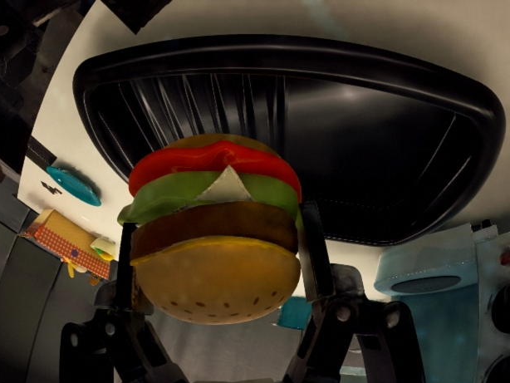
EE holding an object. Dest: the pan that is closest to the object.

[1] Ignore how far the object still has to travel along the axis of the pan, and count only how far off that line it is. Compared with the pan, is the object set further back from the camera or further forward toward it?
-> Further forward
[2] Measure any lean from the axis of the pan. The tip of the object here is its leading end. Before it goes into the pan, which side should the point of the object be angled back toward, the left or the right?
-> It should be angled back toward the right.
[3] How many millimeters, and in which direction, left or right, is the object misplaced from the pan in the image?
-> 24.6 mm, left
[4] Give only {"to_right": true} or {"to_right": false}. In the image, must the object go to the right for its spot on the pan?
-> {"to_right": true}
